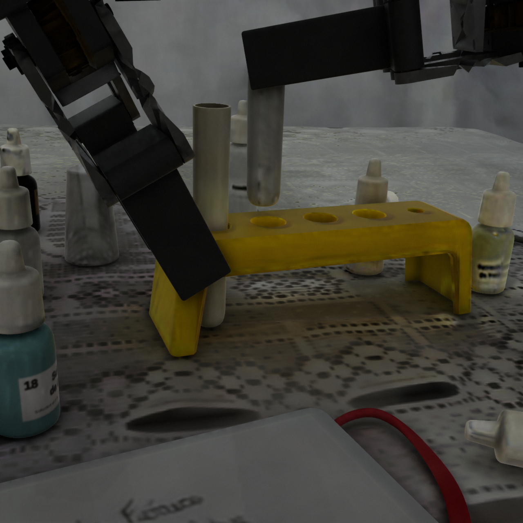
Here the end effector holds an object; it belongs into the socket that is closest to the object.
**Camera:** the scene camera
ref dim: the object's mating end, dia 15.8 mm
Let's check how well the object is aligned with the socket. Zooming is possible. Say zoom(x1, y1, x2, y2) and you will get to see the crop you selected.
zoom(170, 80, 370, 280)
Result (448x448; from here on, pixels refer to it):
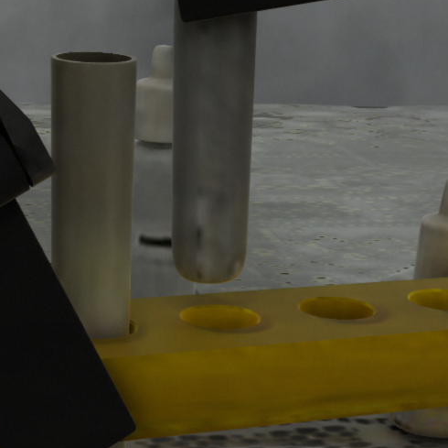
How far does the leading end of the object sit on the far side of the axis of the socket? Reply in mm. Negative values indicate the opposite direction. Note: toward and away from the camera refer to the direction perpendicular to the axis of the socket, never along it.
+6.4
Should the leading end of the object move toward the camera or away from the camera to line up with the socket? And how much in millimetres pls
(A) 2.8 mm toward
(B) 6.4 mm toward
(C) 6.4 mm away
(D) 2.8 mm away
B
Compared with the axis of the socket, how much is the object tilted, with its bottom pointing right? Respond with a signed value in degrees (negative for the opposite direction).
+1
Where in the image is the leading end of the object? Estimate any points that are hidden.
(208, 278)
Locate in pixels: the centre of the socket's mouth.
(220, 316)
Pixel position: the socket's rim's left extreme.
(181, 314)
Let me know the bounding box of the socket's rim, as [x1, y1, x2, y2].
[182, 305, 258, 328]
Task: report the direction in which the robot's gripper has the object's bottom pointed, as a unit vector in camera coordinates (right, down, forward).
[-0.02, 0.94, 0.35]
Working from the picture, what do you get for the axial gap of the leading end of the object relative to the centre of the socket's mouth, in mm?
6.3 mm
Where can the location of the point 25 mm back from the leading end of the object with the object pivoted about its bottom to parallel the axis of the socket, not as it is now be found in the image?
(214, 159)
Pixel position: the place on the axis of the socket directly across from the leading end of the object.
(221, 287)
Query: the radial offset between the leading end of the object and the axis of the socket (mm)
7.0 mm
